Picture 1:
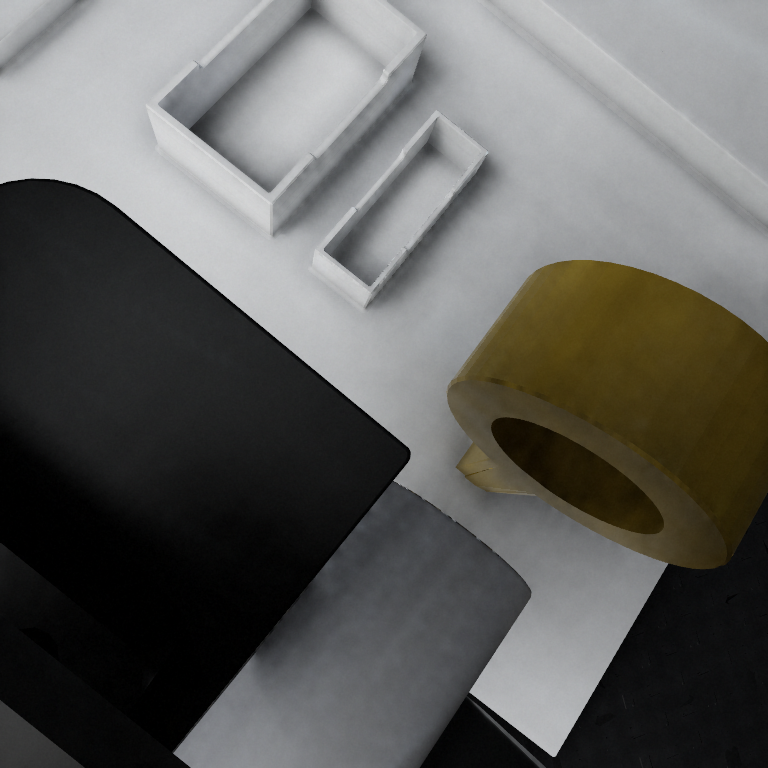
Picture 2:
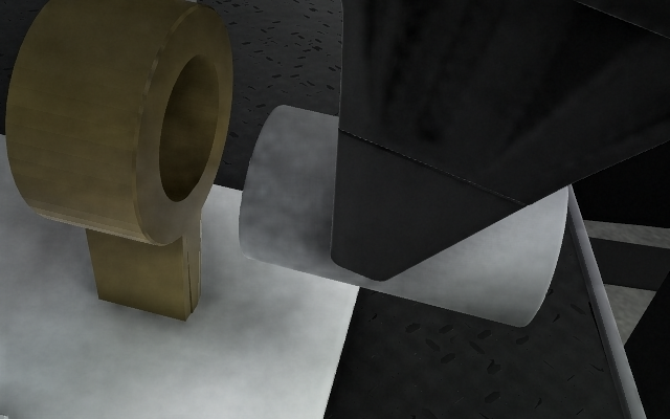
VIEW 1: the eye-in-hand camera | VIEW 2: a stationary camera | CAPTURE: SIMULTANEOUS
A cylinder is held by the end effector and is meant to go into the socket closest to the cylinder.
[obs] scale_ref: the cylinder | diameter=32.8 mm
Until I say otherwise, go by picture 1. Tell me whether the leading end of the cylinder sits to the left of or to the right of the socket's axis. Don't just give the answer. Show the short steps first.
Leading end at [452, 531], socket at [571, 476]
Gap along the axis ≈ 20.8 mm
Pushed straight in, it lands at [517, 436]
Its miss has a component of 66.7 px left
Scale that way ≈ 5.76 px/mm
Offset = 66.7 / 5.76 = 11.6 mm
Answer: left
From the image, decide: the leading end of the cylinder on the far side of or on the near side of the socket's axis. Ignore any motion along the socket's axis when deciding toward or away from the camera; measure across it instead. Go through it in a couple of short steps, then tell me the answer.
Picture 1: leading end at [452, 531], socket at [571, 476]
Picture 2: leading end at [262, 181], socket at [192, 129]
Let g be the gap along the axis, d the offset away from picture 1's camera, and s the offset to the right in picture 1
s ≈ -11.6 mm
In picture 1 it looks 19.0 mm out along the axis: 0.96 g + 0.29 d + 0.01 s = 19.0
In picture 2 it looks 7.4 mm across the axis (down is positive): 0.64 d - 0.77 s = 7.4
Solving: g = 20.6 mm, d = -2.4 mm
Answer: near side
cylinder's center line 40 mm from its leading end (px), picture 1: [305, 738]
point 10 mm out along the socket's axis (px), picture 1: [541, 522]
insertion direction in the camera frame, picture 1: [0.59, -0.77, 0.24]
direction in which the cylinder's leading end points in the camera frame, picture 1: [0.60, -0.76, 0.24]
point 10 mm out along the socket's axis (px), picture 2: [233, 138]
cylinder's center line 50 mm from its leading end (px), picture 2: [498, 237]
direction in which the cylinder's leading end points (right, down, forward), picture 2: [-0.97, -0.23, 0.11]
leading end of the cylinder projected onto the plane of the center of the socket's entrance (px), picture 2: [170, 159]
